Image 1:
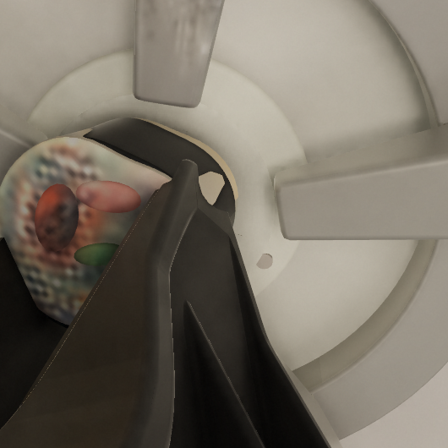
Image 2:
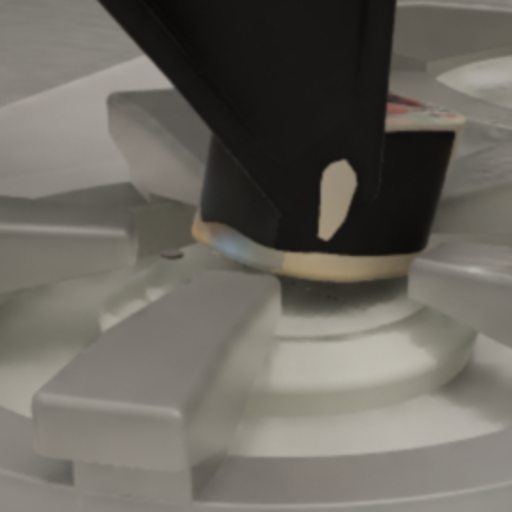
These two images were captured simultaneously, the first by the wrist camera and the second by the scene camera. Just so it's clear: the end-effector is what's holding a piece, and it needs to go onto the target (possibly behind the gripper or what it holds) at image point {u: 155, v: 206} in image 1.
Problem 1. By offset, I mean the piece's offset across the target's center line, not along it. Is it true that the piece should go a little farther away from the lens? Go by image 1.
Yes
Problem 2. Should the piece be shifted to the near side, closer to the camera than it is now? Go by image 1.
No
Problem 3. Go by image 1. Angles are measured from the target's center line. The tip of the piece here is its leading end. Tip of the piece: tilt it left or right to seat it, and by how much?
Left by 10°
